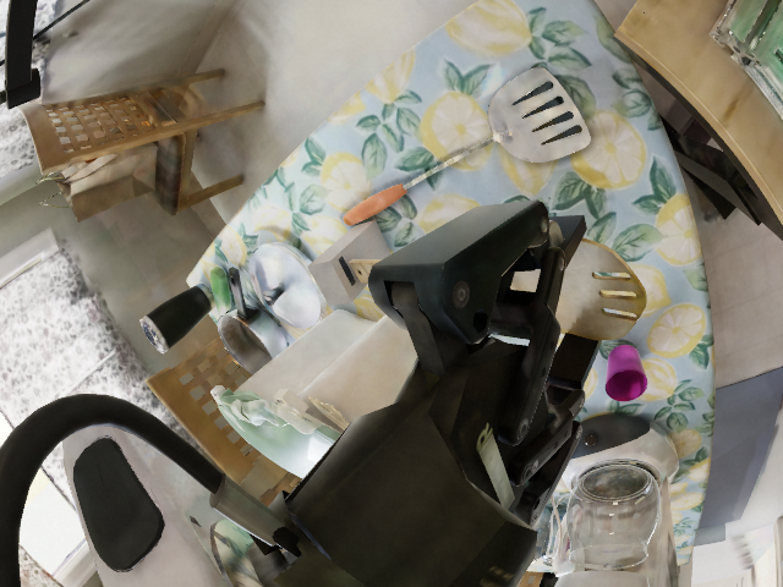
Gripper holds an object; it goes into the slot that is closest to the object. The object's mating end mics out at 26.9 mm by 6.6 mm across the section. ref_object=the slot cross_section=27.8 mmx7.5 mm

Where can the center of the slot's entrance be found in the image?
(347, 271)

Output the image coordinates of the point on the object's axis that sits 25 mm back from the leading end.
(368, 271)

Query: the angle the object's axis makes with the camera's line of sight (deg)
26

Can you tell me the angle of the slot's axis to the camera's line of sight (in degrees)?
50

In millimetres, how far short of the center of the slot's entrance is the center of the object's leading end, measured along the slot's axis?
6.2 mm

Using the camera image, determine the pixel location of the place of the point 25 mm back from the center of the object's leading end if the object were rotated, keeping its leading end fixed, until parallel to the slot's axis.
(375, 267)

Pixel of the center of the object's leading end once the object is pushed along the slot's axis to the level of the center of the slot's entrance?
(352, 271)

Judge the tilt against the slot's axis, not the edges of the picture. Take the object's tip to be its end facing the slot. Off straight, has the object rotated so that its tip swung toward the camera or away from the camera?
Away from the camera

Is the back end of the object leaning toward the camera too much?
Yes

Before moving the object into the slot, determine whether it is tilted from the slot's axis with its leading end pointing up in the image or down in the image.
Up

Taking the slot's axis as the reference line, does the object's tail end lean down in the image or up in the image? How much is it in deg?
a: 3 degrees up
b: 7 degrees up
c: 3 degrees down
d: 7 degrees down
d

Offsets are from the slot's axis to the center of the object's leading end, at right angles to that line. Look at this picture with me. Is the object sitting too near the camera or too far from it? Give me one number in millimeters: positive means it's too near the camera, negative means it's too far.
-7.6 mm

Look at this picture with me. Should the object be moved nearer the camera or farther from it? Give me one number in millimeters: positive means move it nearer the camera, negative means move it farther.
+7.6 mm
